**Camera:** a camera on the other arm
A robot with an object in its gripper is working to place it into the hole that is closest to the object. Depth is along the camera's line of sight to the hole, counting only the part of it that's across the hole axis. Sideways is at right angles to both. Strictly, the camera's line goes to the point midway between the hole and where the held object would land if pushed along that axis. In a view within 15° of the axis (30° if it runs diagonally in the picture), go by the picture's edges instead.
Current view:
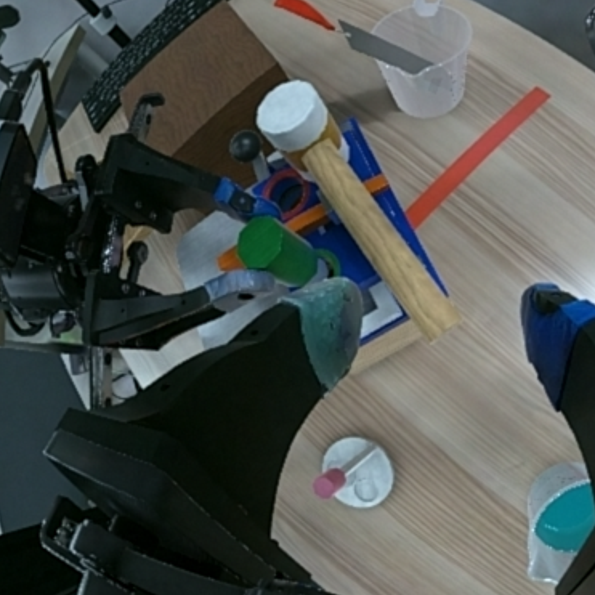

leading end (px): (316, 274)
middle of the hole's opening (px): (317, 272)
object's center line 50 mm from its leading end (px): (273, 250)
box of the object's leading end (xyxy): [304, 261, 328, 288]
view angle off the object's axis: 26°
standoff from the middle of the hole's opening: 2.5 mm
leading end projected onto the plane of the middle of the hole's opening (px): (318, 275)
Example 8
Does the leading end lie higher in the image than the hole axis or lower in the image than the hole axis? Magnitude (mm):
lower, 1.3 mm
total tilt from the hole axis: 1°
